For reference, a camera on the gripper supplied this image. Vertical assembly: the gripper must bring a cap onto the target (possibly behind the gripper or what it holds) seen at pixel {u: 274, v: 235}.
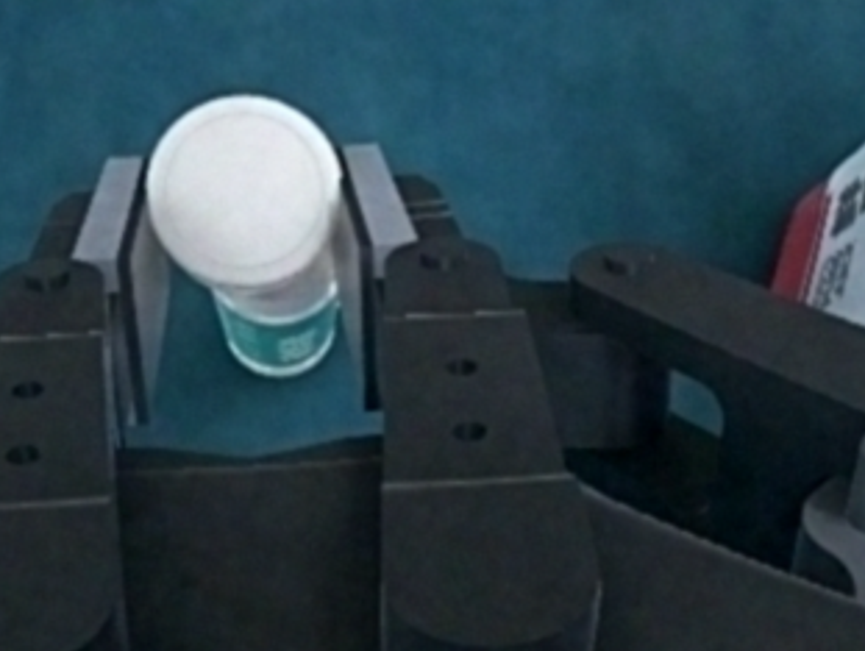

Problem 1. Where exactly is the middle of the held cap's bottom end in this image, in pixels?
x=245, y=213

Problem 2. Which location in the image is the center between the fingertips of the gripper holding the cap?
x=248, y=234

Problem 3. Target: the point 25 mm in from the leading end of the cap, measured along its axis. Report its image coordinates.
x=244, y=191

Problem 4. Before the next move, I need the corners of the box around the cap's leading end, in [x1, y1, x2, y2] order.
[161, 131, 329, 295]

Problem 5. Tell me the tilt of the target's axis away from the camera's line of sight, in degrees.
15°

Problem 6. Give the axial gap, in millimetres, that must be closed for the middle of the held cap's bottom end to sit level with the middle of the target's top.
12.9 mm

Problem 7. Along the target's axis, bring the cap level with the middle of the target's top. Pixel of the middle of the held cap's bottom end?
x=249, y=235

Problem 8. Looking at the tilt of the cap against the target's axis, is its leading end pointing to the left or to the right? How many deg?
left, 1°

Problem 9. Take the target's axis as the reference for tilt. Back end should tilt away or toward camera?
away

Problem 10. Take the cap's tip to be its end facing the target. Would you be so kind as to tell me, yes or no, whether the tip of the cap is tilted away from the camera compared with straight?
Yes
